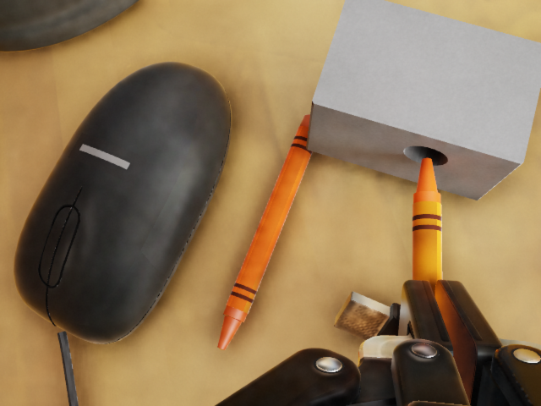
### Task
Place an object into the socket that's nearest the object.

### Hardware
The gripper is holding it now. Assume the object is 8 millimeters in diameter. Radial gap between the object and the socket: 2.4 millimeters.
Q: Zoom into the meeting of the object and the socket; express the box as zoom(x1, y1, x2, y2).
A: zoom(360, 100, 490, 230)
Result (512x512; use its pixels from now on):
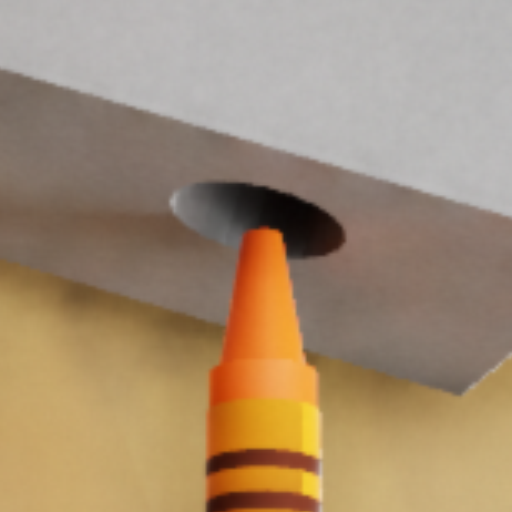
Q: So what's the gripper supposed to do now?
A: Tilt the object's tail end 14° to the left, pivoting on its leading end. Then push it straight in.
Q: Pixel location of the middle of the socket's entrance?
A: (257, 220)
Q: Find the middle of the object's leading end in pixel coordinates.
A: (261, 230)
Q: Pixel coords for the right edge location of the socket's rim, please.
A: (345, 241)
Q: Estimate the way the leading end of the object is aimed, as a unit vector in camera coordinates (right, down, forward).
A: [0.06, -0.96, 0.26]
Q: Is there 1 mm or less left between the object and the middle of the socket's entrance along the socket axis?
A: Yes
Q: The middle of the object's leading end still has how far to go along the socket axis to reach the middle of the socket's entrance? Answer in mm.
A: 0.0 mm
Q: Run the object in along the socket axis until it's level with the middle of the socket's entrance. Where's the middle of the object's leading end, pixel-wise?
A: (261, 229)
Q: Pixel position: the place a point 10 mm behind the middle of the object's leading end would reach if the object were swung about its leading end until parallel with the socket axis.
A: (228, 354)
